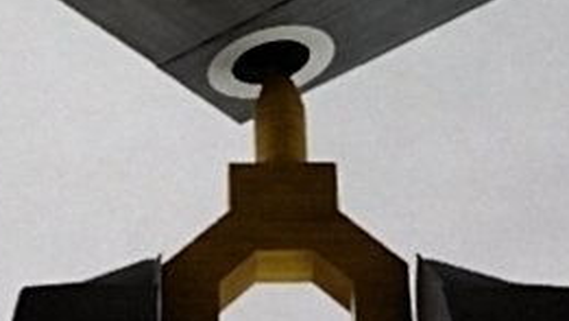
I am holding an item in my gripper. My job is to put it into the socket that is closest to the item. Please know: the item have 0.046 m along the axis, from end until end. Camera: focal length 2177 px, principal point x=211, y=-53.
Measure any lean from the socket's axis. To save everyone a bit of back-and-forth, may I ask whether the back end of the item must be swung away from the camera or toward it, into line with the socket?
Away

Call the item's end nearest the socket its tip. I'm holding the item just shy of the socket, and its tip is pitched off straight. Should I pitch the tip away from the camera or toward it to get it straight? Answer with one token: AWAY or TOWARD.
TOWARD

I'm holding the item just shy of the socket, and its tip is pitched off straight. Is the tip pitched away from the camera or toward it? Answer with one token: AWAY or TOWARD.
AWAY

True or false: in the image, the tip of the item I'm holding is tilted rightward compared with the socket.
True

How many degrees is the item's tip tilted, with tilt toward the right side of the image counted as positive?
11°
